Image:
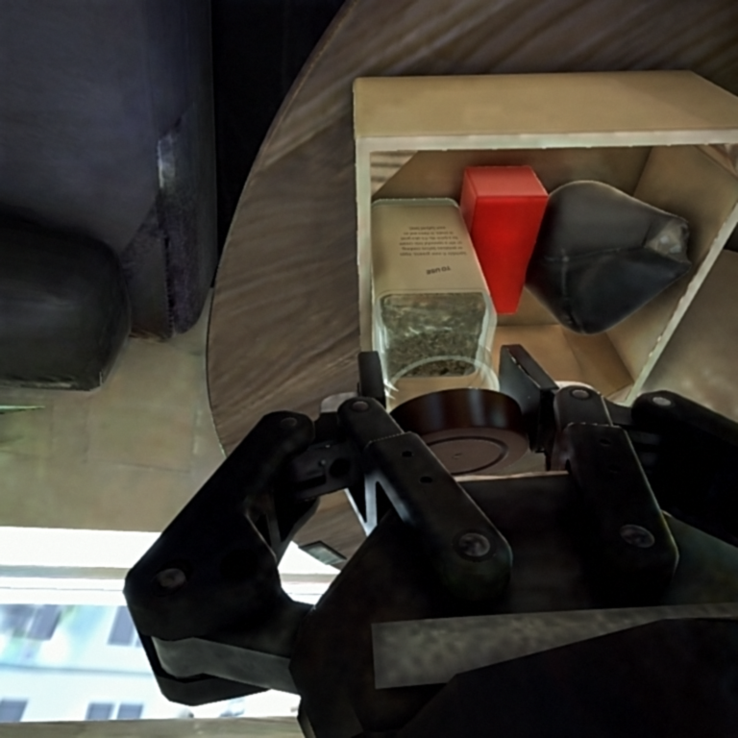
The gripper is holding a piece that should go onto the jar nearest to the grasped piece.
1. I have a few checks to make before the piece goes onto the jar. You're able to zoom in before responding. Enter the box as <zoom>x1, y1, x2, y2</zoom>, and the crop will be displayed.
<zoom>330, 310, 560, 540</zoom>
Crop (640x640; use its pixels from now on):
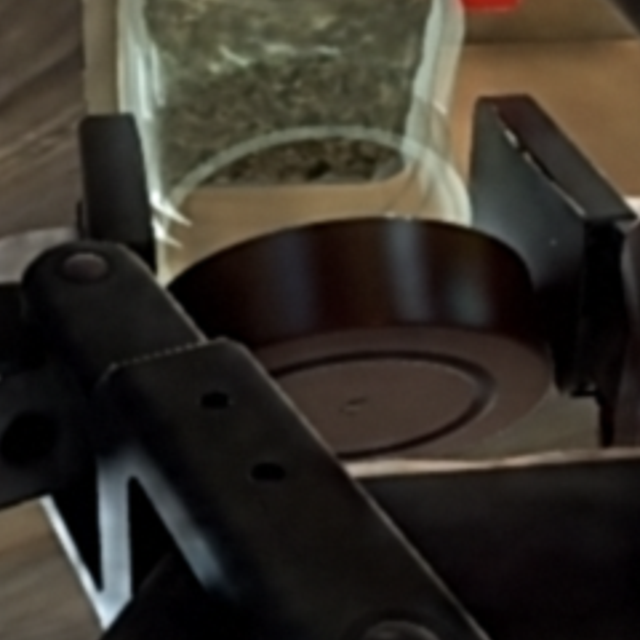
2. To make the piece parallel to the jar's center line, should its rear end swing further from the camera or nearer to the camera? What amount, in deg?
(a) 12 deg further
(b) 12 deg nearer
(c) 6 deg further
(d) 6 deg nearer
b
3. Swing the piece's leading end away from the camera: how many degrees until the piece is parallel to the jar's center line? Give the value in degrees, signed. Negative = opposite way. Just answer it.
12
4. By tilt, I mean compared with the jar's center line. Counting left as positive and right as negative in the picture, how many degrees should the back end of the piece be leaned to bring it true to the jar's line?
-2°
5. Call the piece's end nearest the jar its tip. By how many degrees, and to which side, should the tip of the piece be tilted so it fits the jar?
2° to the left
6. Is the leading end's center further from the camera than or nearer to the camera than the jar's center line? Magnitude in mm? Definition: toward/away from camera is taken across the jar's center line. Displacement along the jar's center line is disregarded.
Further, 2.8 mm
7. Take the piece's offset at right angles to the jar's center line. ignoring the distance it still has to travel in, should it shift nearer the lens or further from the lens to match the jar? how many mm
nearer the lens, 2.8 mm
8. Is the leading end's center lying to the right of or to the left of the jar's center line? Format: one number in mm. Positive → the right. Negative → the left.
1.5
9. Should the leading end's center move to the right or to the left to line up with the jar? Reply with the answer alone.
Left
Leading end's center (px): (335, 310)
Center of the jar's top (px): (309, 241)
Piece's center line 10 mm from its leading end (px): (348, 391)
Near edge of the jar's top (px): (286, 128)
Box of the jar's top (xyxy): [151, 124, 469, 338]
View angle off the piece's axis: 65 deg
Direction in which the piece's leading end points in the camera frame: [-0.05, -0.84, 0.54]
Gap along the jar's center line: 8.8 mm
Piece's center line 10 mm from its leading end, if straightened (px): (349, 381)
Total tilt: 12 deg
